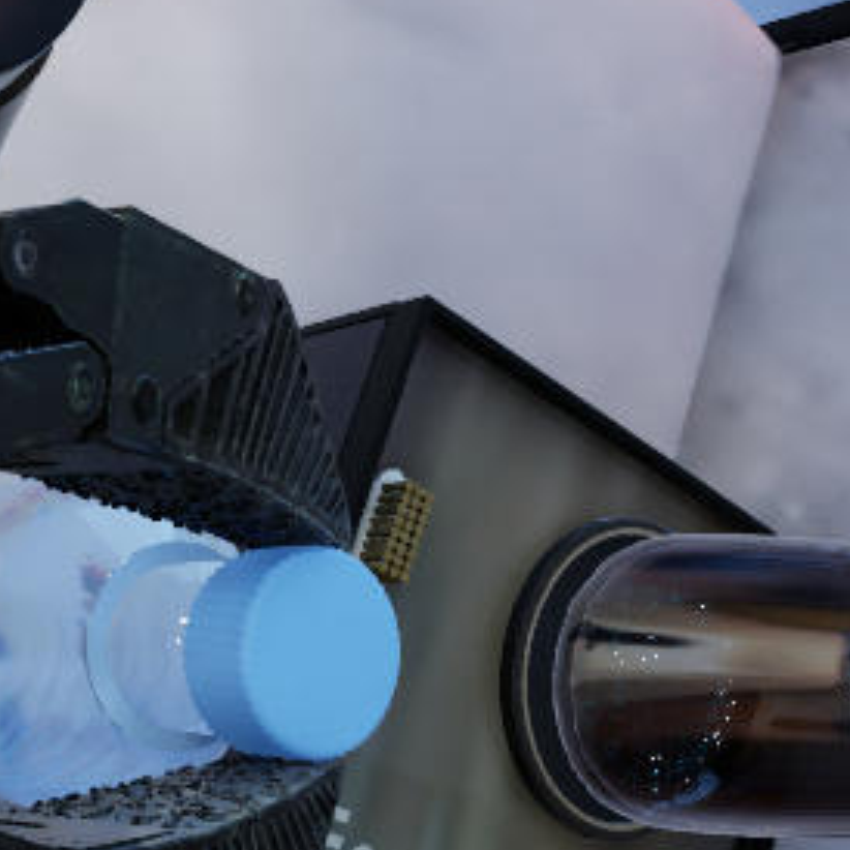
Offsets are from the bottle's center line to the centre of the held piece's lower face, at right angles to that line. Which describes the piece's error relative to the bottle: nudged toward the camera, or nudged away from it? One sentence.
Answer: It's nudged away from the camera.
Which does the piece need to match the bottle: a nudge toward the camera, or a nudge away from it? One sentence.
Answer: It needs a nudge toward the camera.
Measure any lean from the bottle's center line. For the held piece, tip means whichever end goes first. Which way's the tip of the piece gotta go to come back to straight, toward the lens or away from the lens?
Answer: Away
